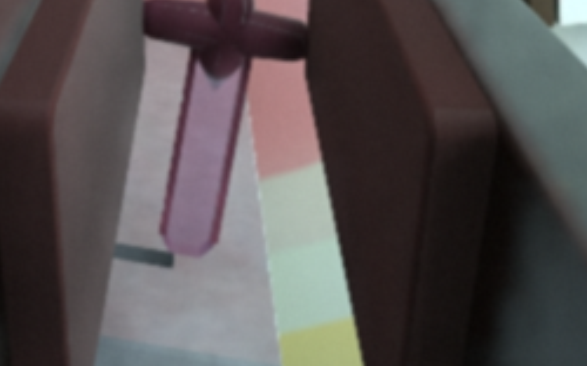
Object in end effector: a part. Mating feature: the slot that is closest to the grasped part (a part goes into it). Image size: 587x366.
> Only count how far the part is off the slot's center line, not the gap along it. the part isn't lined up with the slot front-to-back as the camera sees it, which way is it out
forward, toward the camera
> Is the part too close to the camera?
Yes.
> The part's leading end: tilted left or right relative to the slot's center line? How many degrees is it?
1° right
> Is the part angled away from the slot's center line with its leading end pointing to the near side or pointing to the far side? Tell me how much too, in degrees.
0°
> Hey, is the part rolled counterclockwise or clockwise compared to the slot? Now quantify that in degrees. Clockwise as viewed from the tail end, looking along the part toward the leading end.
0°
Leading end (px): (185, 249)
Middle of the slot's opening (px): (143, 255)
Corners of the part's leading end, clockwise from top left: (160, 240), (210, 248), (210, 259), (159, 251)
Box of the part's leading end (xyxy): [159, 240, 210, 259]
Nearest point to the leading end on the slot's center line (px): (149, 220)
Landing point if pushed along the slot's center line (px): (178, 286)
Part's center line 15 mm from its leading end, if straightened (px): (209, 122)
